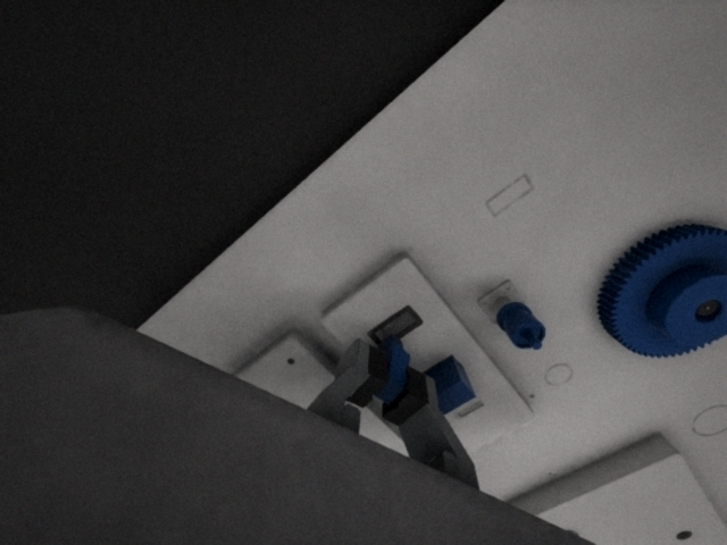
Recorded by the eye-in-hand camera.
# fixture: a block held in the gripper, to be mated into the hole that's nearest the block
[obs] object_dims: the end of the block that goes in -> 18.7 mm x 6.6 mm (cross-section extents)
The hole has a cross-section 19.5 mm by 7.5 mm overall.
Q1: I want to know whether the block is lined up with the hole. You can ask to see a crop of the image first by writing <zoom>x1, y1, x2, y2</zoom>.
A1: <zoom>320, 280, 450, 410</zoom>
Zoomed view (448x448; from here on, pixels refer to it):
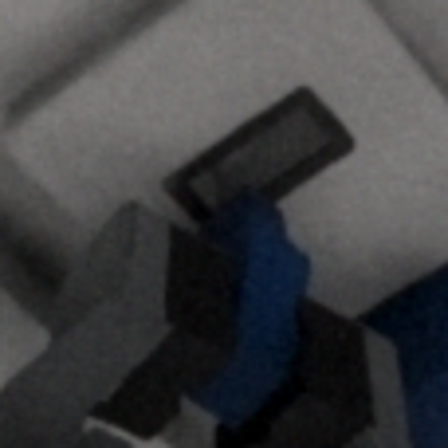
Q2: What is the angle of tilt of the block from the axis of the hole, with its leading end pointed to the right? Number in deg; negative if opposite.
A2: -1
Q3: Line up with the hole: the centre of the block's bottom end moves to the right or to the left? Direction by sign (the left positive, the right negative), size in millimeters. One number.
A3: -6.7
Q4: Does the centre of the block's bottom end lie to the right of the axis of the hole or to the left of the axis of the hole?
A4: Left
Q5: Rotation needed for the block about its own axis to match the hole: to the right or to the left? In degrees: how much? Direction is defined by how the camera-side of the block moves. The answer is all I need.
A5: 10 degrees right
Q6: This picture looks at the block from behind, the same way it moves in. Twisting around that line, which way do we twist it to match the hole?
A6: Clockwise.
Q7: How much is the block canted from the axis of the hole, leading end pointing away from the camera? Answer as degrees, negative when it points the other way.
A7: 0
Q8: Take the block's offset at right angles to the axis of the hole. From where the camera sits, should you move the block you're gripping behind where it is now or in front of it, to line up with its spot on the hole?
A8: In front
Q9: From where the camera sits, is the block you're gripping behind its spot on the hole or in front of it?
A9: Behind
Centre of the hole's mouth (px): [259, 164]
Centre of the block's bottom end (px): [217, 241]
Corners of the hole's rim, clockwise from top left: [184, 184], [301, 105], [334, 143], [218, 221]
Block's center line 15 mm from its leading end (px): [226, 316]
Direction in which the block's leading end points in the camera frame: [-0.01, -0.38, 0.92]
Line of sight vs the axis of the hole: 33 degrees
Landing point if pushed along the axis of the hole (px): [216, 227]
